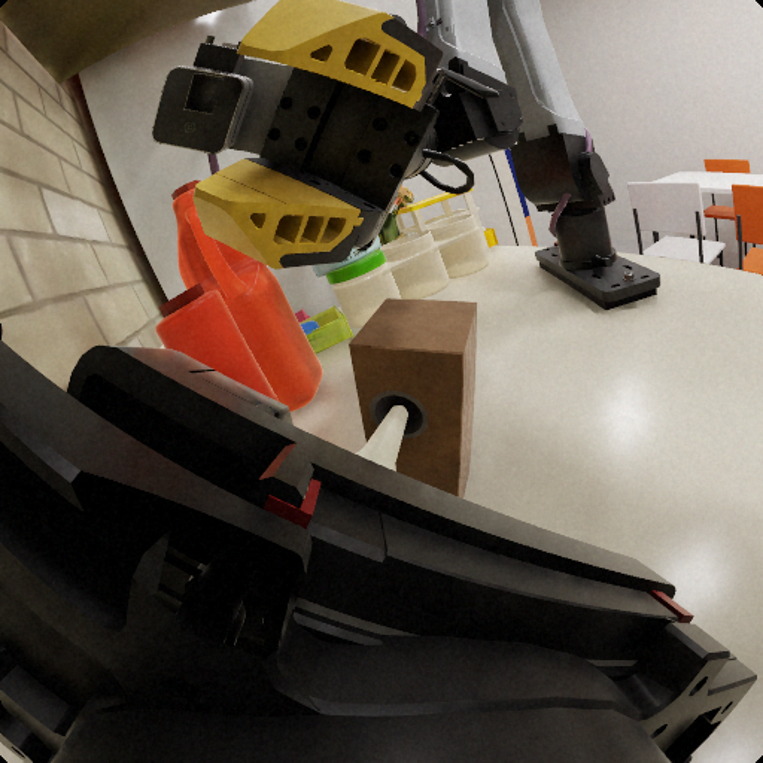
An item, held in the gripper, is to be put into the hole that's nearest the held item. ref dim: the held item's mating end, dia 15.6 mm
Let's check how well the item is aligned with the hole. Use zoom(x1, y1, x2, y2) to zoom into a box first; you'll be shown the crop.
zoom(330, 360, 480, 510)
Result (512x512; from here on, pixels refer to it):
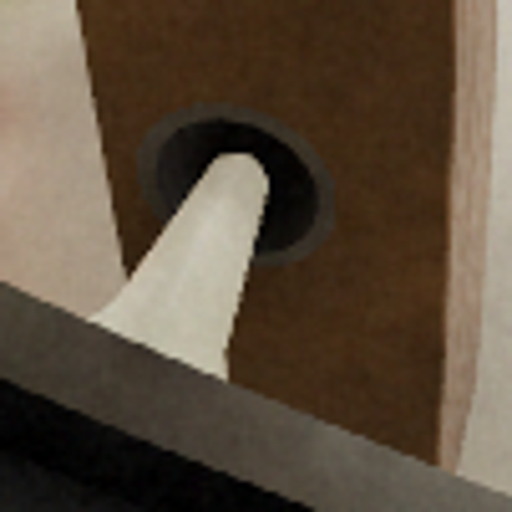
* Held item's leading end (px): (246, 162)
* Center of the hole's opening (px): (235, 189)
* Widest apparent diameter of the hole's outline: 171 px
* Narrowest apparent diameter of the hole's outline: 124 px
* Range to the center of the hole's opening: 13.8 cm
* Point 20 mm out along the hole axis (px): (177, 316)
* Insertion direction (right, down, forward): [0.32, -0.56, 0.77]
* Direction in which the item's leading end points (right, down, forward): [0.38, -0.70, 0.60]
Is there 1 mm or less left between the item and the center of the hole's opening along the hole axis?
Yes
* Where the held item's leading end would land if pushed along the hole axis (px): (247, 158)
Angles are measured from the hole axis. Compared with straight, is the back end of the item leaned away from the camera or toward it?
Away from the camera
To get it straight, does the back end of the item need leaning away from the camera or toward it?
Toward the camera
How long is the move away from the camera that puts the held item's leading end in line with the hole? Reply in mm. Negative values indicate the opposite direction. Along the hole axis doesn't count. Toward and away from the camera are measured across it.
4.9
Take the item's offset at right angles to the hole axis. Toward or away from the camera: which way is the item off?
Toward the camera
